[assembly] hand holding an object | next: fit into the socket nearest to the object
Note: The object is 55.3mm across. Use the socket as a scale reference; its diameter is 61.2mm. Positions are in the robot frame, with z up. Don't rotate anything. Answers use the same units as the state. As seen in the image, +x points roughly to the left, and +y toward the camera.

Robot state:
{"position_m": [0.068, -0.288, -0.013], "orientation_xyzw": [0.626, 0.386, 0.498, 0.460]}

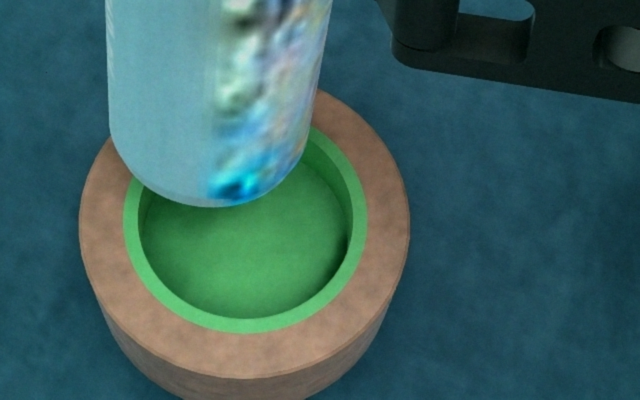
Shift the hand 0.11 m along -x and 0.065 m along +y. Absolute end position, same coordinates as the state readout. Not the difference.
[-0.042, -0.223, -0.013]
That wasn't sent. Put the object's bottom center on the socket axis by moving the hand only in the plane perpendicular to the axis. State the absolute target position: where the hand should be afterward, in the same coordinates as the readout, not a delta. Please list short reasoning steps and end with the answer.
Now at [0.068, -0.288, -0.013]
Move by [-0.008, 0.021, 0.000]
x: 0.068 - 0.008 = 0.060
y: -0.288 + 0.021 = -0.267
z: -0.013 + 0.000 = -0.013
=> [0.060, -0.267, -0.013]
